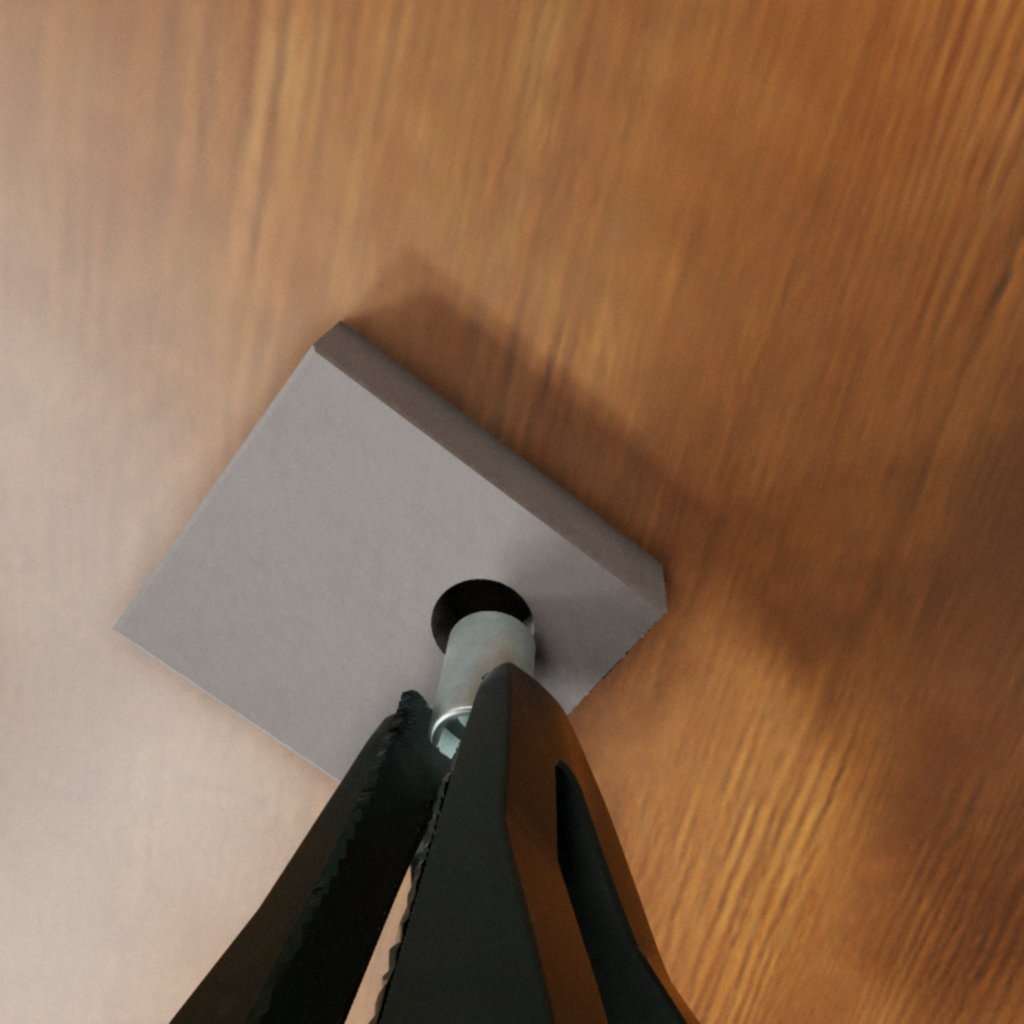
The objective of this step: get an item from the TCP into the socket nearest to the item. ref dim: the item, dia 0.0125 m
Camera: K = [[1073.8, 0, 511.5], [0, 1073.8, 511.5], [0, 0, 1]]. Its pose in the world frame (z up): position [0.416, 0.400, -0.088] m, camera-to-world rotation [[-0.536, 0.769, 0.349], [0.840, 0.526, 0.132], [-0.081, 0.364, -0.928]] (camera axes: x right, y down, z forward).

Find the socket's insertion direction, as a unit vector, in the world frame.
[0.00, 0.00, -1.00]
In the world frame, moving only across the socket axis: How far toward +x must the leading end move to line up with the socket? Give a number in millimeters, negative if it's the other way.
-0.7
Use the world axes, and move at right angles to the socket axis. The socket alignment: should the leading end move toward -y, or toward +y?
-y
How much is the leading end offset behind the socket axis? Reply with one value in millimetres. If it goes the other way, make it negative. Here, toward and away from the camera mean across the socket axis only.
1.5
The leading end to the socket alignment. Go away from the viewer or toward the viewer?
toward
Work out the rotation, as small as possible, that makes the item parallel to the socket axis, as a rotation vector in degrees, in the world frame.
[5, -8, 0]
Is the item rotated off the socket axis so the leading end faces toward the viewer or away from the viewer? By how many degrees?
toward, 10°
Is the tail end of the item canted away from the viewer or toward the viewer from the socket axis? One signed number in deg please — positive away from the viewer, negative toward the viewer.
10
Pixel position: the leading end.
(492, 644)
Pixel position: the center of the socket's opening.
(482, 626)
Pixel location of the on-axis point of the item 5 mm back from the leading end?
(488, 666)
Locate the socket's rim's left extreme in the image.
(431, 614)
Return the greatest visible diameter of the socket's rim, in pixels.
104 px
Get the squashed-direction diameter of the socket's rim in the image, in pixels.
91 px
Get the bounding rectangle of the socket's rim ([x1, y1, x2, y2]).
[431, 579, 533, 671]
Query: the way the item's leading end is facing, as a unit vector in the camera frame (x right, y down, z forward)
[0.09, -0.51, 0.85]
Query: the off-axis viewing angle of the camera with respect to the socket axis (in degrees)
28°
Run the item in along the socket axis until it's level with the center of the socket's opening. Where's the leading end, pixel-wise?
(493, 638)
